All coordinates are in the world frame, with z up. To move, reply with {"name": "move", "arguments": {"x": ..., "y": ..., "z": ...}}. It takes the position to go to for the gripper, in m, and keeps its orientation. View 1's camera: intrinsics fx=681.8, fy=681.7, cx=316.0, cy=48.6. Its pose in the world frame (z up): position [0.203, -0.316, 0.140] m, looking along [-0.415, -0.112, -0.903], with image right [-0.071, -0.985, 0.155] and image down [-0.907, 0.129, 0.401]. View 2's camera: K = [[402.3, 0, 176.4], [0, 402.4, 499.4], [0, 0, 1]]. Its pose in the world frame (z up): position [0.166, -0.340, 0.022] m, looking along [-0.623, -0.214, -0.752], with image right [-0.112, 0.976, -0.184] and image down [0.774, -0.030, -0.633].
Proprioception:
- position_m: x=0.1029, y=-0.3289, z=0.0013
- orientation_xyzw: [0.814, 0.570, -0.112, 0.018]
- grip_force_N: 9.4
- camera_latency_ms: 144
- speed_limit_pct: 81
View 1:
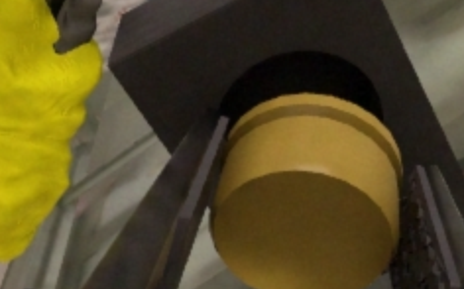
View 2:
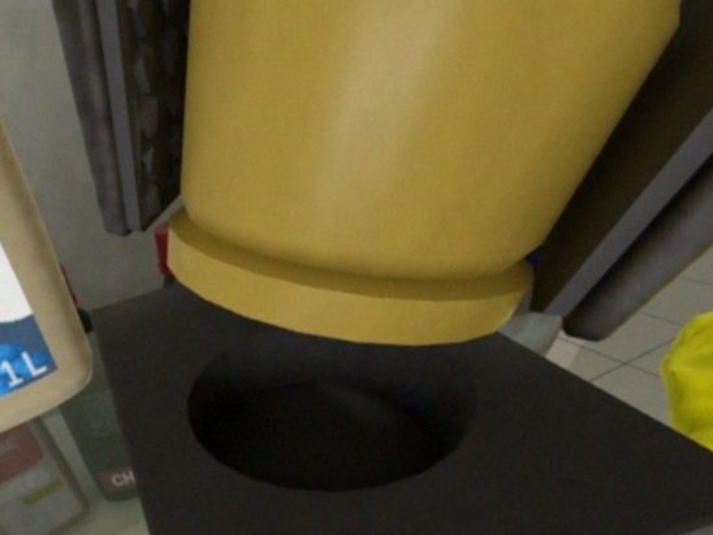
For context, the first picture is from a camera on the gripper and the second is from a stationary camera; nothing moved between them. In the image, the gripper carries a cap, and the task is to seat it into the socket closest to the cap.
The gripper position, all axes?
x=0.1029, y=-0.3289, z=0.0013

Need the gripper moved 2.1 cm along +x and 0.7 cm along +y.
{"name": "move", "arguments": {"x": 0.1239, "y": -0.3219, "z": 0.0013}}

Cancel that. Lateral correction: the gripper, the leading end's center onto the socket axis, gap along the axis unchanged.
{"name": "move", "arguments": {"x": 0.1033, "y": -0.3288, "z": 0.0013}}
